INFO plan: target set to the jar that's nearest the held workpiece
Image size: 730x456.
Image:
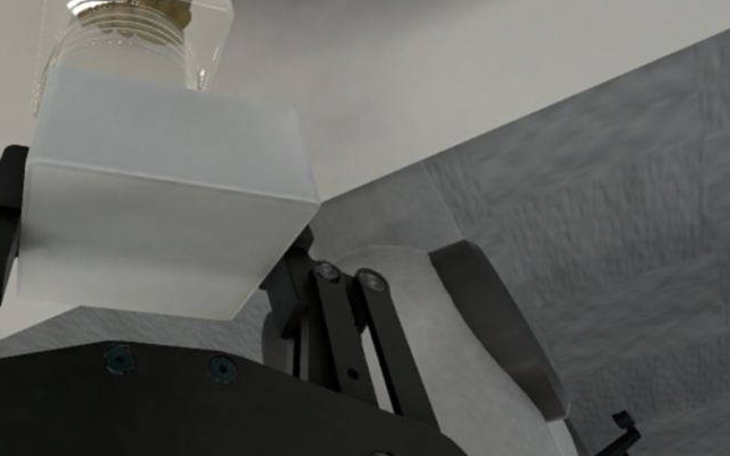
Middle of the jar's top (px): (119, 111)
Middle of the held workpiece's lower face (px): (153, 165)
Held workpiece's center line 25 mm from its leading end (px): (150, 254)
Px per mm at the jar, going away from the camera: 2.9
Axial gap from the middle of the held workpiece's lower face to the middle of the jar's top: 18.8 mm
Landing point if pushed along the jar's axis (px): (155, 122)

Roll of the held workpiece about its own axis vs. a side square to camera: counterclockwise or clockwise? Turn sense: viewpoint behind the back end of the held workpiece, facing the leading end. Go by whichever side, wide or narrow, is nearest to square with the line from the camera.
Clockwise

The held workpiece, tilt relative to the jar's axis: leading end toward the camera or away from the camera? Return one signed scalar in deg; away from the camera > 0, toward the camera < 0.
-11

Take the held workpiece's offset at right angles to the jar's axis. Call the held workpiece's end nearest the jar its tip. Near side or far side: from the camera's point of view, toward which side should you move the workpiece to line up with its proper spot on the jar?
Near side

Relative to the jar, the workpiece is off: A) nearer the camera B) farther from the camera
B
